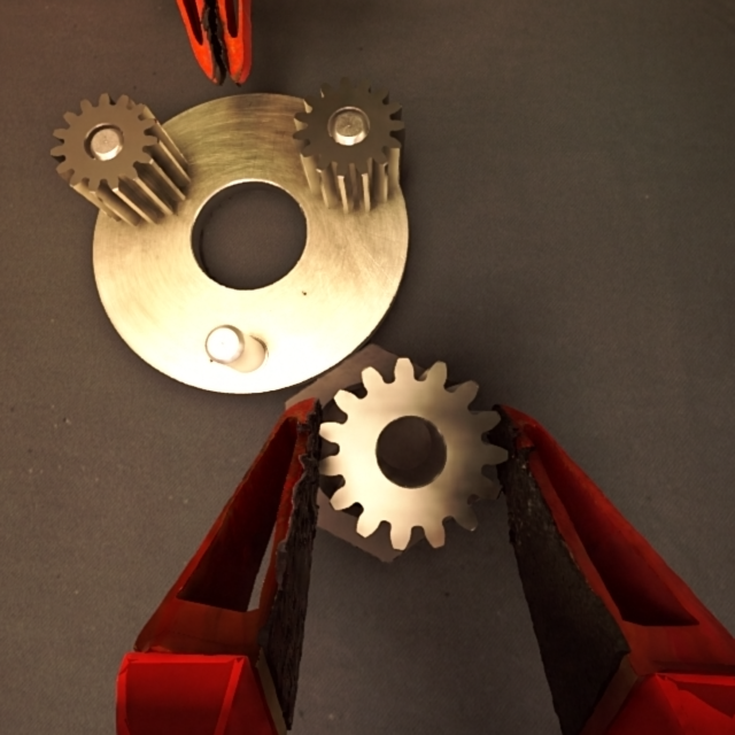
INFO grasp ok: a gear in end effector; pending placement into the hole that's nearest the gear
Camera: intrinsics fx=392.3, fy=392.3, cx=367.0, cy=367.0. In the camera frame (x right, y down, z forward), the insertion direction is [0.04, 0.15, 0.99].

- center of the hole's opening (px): (379, 448)
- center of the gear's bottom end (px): (404, 442)
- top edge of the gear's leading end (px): (403, 367)
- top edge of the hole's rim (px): (379, 378)
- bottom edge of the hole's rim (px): (379, 522)
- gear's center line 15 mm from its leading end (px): (407, 447)
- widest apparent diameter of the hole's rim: 143 px
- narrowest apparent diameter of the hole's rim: 139 px
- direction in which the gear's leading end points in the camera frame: [0.04, 0.10, 0.99]
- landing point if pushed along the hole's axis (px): (402, 440)
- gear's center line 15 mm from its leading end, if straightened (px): (407, 444)
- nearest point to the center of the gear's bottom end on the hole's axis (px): (379, 451)
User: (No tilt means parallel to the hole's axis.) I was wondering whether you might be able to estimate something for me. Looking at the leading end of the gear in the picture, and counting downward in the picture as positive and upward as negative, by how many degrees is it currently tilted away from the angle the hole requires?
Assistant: -3°
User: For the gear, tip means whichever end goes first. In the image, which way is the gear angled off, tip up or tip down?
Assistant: Tip up
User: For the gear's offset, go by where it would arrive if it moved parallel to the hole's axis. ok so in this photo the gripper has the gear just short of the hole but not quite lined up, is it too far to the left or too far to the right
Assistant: too far to the right
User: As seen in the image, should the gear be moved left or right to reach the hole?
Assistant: Left
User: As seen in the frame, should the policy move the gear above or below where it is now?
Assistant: Below
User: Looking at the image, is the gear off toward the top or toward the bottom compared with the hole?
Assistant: It's off toward the top of the image.
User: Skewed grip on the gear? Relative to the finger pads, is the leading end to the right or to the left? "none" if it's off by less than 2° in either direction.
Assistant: none
